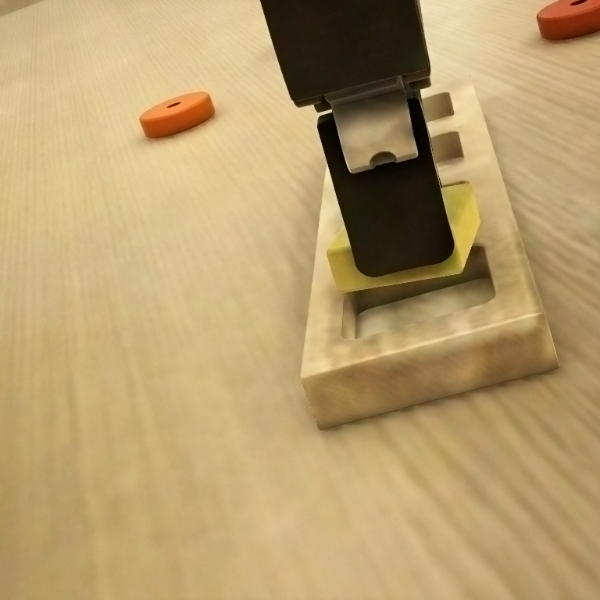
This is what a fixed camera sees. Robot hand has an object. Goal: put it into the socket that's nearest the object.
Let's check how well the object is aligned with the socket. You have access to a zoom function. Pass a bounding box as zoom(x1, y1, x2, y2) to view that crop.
zoom(270, 70, 600, 400)
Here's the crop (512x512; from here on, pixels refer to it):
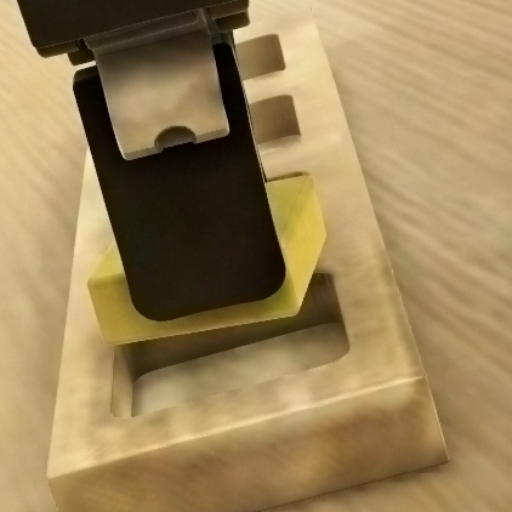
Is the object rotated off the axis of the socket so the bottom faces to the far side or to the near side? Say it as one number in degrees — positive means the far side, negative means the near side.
-2
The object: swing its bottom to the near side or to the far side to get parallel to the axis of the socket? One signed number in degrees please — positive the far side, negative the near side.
2
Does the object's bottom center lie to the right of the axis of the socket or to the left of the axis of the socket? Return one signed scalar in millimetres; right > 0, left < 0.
1.3
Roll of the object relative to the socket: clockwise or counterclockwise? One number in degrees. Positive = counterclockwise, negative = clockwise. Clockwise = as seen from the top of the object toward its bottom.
-11
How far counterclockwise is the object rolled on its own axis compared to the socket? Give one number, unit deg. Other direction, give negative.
-11
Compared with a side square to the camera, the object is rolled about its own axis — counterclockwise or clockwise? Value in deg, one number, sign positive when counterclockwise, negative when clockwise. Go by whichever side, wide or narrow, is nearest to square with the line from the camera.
-16
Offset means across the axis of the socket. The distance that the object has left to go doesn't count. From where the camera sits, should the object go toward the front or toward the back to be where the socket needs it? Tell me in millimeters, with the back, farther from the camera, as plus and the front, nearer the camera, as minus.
-0.9 mm
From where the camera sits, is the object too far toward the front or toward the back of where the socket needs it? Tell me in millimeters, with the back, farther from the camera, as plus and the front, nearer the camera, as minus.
+0.9 mm
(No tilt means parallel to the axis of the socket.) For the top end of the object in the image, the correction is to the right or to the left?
left
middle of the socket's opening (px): [225, 341]
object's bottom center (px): [219, 291]
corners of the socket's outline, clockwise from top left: [115, 327], [332, 266], [352, 357], [109, 423]
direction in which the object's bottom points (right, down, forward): [0.27, 0.90, 0.34]
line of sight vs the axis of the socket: 67 deg
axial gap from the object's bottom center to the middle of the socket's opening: 7.6 mm
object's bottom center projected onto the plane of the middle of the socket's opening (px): [233, 336]
